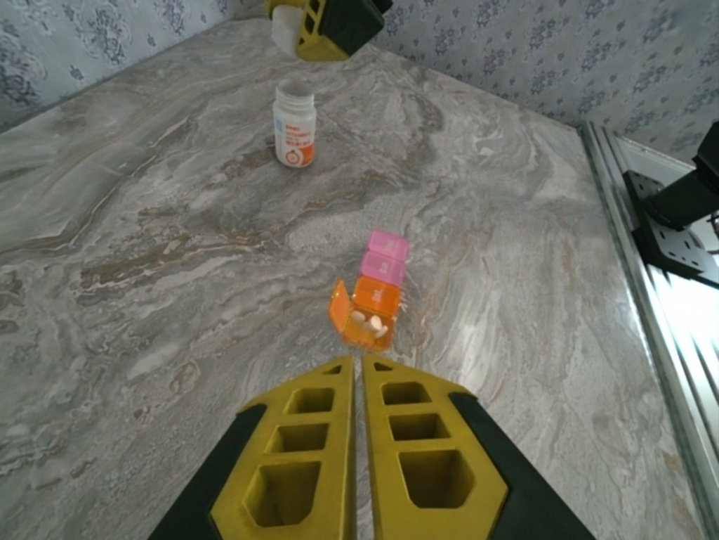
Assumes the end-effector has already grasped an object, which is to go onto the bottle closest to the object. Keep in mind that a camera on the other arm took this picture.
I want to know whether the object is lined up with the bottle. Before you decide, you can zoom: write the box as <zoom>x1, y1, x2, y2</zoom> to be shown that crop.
<zoom>230, 0, 350, 120</zoom>
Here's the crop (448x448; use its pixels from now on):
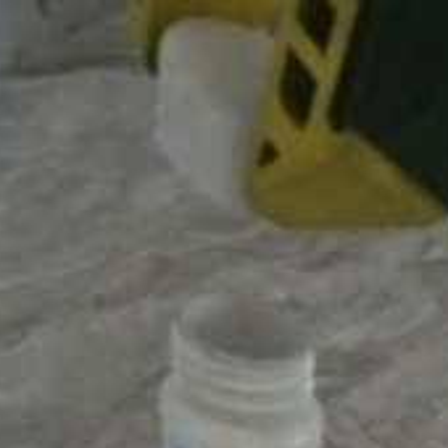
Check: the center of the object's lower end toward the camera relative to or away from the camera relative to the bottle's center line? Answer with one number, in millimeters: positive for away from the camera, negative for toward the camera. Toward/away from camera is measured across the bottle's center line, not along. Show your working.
Bottom at (248, 160), bottle at (244, 325)
Gap along the axis ≈ 35.0 mm
Pushed straight on, it lands at (246, 324)
Its miss has a component of 1.4 px away from the camera
Scale that way ≈ 2.04 px/mm
Offset = 1.4 / 2.04 = 0.7 mm
So: 0.7
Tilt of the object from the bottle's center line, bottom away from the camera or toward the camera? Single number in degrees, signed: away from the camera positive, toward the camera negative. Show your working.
If it were straight, the object would be seen about 70° from end-on
It's seen about 63° from end-on
Its tail end leans 70 - 63 = 7° toward the camera, so its bottom points away from the camera
So: 7
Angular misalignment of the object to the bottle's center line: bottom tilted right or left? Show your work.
Bottom at (248, 160)
10 mm back along its center line: (255, 109)
If it were straight, that would be at (248, 104)
The difference has a component of 7.5 px right
At about 4.78 px/mm, that's 7.5 / 4.78 = 1.6 mm
Its tail end leans asin(1.6 / 10) = 9° that way, so its bottom points left
So: Left
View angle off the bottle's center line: 64 deg
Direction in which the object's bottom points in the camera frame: [-0.38, 0.38, 0.84]
